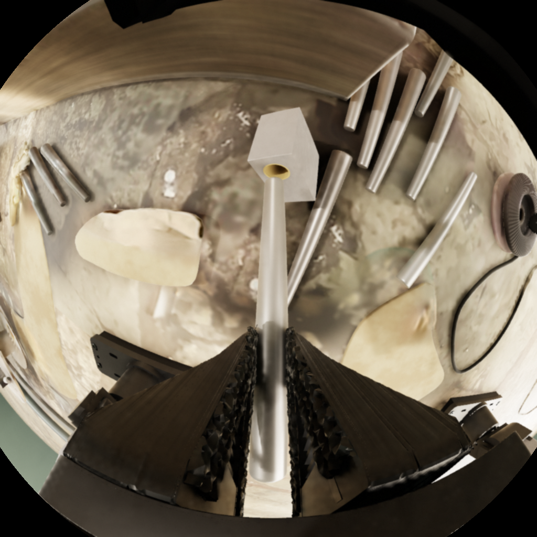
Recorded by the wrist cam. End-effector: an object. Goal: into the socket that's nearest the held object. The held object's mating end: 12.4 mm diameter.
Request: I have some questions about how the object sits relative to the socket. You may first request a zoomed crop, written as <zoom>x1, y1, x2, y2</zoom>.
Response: <zoom>220, 150, 330, 260</zoom>
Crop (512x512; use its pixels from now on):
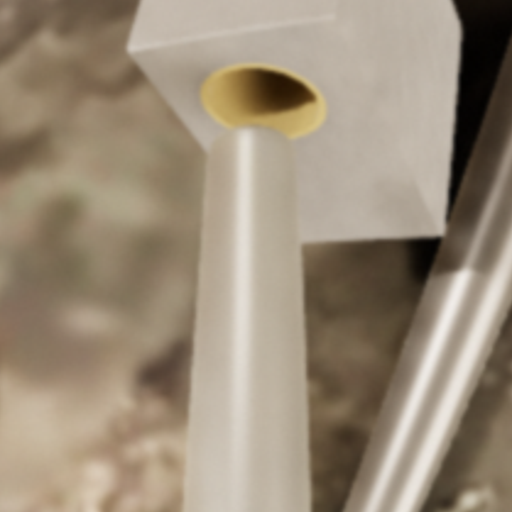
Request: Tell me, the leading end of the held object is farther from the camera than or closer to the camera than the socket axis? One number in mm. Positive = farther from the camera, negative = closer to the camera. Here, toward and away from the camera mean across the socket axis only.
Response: -3.5
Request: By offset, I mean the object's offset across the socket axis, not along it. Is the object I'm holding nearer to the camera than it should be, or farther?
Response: It's nearer than it should be.
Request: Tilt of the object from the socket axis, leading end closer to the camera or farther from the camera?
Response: farther
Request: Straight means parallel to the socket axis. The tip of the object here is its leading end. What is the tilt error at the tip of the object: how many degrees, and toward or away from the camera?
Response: 4° away from the camera
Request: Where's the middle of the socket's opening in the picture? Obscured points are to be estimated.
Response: (263, 103)
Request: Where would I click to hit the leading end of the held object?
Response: (252, 148)
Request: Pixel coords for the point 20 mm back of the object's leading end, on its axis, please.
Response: (250, 292)
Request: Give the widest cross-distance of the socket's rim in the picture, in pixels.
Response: 114
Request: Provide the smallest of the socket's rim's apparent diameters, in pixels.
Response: 65
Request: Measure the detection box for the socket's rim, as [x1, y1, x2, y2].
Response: [207, 68, 319, 135]
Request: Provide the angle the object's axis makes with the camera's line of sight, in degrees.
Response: 53
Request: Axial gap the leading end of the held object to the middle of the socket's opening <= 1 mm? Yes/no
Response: no
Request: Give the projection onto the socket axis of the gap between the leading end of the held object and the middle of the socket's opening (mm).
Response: 9.5
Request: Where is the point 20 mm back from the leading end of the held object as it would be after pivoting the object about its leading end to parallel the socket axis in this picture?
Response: (223, 294)
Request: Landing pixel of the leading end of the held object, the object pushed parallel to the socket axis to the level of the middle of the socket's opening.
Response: (264, 86)
